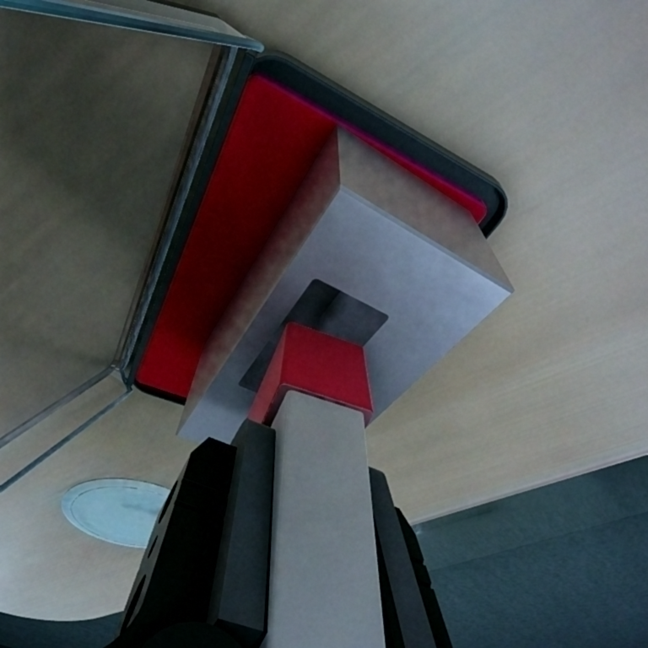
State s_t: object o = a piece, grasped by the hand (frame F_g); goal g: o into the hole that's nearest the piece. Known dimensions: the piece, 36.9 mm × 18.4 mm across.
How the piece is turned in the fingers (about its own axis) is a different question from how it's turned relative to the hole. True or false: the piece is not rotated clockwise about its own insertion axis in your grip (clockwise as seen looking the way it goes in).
True
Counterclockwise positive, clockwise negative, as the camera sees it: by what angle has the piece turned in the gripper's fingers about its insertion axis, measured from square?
6.7°
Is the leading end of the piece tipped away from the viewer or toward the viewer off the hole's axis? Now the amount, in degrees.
away, 9.5°
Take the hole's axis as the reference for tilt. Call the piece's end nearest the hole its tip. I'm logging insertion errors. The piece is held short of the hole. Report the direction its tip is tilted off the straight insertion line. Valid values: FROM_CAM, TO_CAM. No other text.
FROM_CAM
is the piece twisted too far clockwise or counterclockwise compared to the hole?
counterclockwise
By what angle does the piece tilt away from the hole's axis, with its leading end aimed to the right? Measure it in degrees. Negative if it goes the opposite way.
-0.2
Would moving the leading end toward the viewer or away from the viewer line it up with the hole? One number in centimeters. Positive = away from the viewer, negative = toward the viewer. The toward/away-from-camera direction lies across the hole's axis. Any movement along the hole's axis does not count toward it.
-0.93
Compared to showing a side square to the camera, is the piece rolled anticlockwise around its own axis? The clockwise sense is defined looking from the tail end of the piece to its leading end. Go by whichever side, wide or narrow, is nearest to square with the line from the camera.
no
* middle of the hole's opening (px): (308,353)
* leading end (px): (297,394)
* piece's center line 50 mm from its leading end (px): (283,617)
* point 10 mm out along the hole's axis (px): (307,384)
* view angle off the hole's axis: 43.2°
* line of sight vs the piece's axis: 39.0°
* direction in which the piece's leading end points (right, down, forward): [-0.01, -0.50, 0.87]
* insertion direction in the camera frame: [0.01, -0.63, 0.77]
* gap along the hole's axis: 0.49 cm
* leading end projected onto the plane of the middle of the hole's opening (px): (298,379)
